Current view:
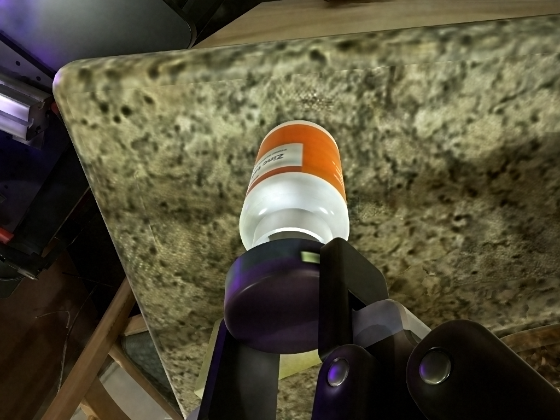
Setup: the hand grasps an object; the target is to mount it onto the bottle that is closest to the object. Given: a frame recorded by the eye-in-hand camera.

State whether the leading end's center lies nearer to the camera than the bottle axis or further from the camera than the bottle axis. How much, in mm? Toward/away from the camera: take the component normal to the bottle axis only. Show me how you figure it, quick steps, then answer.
Leading end at (288, 282), bottle at (291, 261)
Gap along the axis ≈ 29.7 mm
Pushed straight on, it lands at (292, 228)
Its miss has a component of 32.9 px nearer to the camera
Scale that way ≈ 2.03 px/mm
Offset = 32.9 / 2.03 = 16.2 mm
Final answer: Nearer, 16.2 mm
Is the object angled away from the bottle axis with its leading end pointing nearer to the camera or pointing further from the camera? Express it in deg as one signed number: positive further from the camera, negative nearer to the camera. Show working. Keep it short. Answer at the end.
If it were straight, the object would be seen about 43° from end-on
It's seen about 50° from end-on
Its rear end leans 50 - 43 = 7° further from the camera, so its leading end points nearer to the camera
Final answer: -7
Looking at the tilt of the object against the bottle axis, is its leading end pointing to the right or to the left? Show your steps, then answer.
Leading end at (288, 282)
10 mm back along its center line: (291, 308)
If it were straight, that would be at (286, 306)
The difference has a component of 4.8 px to the right
At about 3.39 px/mm, that's 4.8 / 3.39 = 1.4 mm
Its rear end leans asin(1.4 / 10) = 8° that way, so its leading end points to the left
Final answer: Left
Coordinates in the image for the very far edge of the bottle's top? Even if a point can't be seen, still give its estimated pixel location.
(289, 292)
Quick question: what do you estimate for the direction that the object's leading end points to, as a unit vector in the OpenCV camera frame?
[-0.07, -0.63, 0.78]
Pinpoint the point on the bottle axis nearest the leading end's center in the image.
(287, 318)
